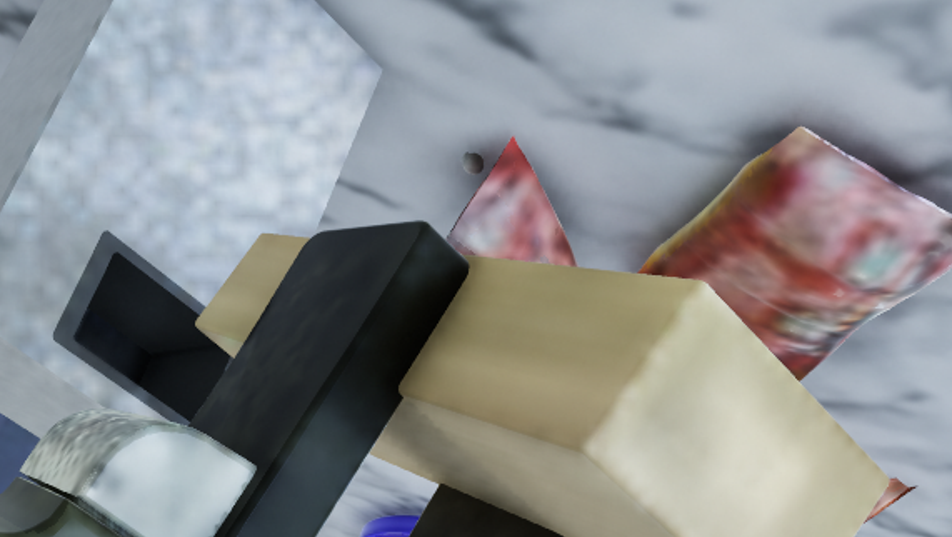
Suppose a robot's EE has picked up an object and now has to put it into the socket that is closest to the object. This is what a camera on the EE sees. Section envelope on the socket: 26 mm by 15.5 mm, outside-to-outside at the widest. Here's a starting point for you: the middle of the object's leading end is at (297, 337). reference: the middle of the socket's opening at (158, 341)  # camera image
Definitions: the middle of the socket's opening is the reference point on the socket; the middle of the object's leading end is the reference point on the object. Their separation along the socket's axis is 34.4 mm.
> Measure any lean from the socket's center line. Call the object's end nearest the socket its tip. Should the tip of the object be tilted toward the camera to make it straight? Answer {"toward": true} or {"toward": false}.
{"toward": true}
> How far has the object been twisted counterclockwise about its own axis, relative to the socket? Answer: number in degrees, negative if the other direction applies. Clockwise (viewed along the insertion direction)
-4.2
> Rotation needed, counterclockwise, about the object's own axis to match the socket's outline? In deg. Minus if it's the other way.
4.2
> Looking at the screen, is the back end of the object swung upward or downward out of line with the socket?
downward
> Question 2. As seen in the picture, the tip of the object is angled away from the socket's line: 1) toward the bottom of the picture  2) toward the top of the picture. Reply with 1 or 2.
2
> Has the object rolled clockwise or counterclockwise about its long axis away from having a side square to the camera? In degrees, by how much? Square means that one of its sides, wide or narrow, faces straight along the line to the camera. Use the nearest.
Clockwise, 22.2°
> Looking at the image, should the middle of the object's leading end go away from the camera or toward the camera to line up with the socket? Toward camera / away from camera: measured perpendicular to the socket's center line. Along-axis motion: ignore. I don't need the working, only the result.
Away
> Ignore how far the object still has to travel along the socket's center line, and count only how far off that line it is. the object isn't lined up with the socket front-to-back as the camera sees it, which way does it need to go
back, away from the camera
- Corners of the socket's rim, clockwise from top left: (115, 250), (236, 343), (199, 428), (72, 338)
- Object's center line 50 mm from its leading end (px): (532, 404)
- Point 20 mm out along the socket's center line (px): (243, 327)
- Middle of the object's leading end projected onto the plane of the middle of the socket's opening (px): (142, 359)
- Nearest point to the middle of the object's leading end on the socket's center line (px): (314, 316)
